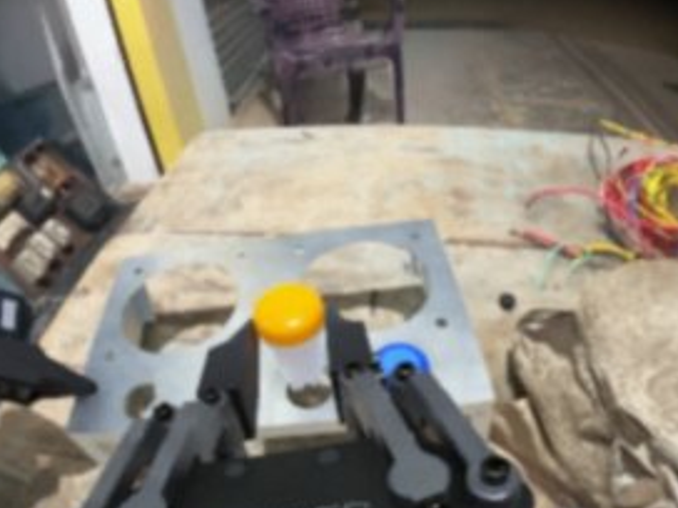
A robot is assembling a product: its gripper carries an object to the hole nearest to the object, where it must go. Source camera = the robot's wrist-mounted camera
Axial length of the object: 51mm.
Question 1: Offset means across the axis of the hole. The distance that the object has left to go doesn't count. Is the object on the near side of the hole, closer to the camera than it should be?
No
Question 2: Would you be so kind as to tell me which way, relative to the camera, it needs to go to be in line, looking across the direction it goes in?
Toward the camera
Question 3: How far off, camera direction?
3.5 mm too far from the camera.
